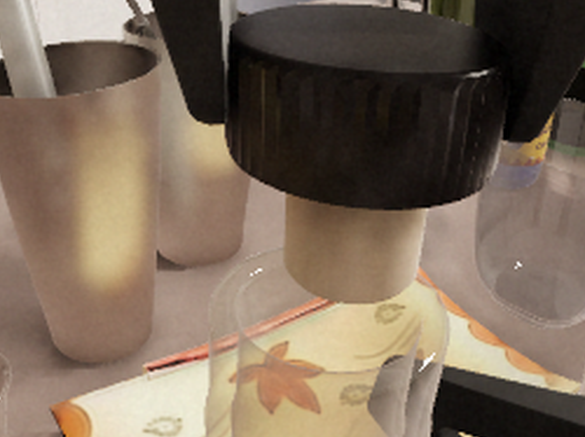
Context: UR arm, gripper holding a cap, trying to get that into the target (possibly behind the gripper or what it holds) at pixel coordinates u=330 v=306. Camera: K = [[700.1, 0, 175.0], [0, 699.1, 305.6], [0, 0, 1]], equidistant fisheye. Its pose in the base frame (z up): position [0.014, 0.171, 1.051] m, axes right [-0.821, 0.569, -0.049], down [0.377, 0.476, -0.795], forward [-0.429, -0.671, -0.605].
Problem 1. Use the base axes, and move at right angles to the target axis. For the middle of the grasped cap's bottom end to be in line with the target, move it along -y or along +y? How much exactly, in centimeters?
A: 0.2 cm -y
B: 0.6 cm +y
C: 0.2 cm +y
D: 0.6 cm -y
A
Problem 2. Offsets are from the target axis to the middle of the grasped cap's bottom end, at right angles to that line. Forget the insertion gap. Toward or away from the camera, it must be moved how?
Away from the camera
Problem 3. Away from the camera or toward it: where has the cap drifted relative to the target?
Toward it
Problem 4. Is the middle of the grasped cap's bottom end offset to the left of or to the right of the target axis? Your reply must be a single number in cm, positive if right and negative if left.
+0.2
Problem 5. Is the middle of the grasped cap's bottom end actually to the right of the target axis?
yes
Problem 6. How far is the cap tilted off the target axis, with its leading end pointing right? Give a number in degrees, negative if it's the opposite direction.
0
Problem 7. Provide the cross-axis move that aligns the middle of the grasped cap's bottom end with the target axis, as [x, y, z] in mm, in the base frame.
[-0.1, -2.4, 0.0]
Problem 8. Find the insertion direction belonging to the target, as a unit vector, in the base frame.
[0.00, 0.00, -1.00]
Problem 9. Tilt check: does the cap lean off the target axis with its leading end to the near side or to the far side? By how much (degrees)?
near side, 1 degree
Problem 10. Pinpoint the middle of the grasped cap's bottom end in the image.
[349, 268]
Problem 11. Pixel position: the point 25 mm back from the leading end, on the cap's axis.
[367, 54]
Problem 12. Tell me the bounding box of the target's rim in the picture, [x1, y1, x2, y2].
[237, 254, 423, 370]
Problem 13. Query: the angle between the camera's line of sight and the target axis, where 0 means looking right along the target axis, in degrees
53 degrees
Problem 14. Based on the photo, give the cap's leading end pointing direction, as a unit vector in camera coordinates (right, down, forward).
[0.05, 0.80, 0.60]
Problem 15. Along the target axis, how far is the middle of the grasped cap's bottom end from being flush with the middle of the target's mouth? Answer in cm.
0.7 cm
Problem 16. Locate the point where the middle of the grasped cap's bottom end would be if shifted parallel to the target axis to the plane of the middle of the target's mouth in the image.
[344, 315]
